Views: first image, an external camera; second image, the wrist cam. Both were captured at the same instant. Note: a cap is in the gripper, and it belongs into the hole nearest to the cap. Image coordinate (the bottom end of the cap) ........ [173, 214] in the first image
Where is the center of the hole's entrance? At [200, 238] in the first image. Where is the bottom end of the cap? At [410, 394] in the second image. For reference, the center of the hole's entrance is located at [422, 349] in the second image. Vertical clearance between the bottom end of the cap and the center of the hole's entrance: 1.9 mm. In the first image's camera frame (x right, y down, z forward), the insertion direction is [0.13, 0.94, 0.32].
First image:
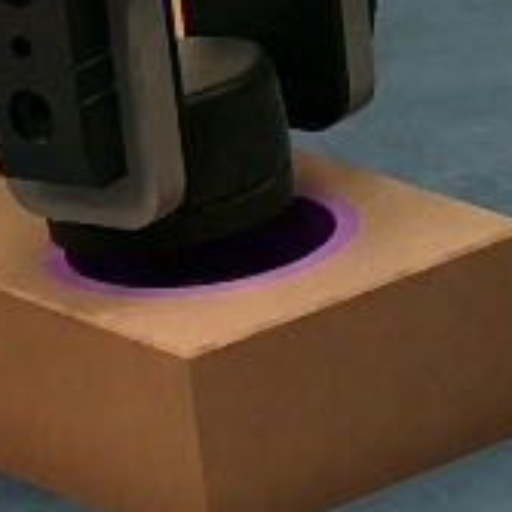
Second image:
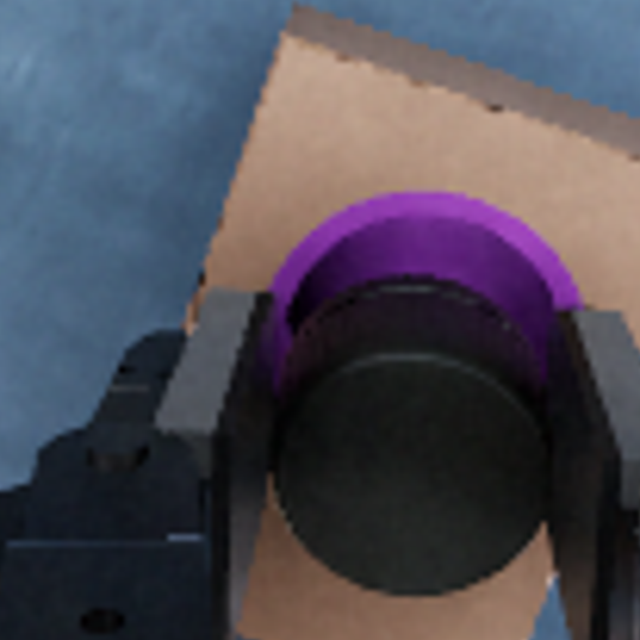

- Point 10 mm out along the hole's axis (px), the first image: [189, 156]
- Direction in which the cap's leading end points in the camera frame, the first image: [0.20, 0.94, 0.27]
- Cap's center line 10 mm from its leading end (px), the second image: [412, 441]
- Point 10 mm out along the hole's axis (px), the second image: [425, 386]
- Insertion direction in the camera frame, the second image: [0.06, -0.17, 0.98]
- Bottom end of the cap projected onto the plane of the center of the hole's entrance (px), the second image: [409, 387]
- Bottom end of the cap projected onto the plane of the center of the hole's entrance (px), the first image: [175, 230]

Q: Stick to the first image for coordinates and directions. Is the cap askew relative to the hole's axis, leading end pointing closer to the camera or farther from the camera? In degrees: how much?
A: 3 degrees closer

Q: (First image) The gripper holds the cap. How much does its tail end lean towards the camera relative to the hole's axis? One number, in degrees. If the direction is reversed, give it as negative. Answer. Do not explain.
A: -3

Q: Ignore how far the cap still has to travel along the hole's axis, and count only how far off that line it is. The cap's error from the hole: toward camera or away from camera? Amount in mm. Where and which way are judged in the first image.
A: Away from camera, 3.8 mm.

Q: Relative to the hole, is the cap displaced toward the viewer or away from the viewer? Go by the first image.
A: Away from the viewer

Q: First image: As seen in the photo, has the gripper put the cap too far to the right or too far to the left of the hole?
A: It has put it too far to the left.

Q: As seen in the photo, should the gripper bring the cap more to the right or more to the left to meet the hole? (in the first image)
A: It should bring it more to the right.

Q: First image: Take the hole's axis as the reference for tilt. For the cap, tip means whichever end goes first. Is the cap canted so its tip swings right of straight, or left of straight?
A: Right

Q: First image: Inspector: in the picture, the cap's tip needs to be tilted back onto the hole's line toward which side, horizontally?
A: Left
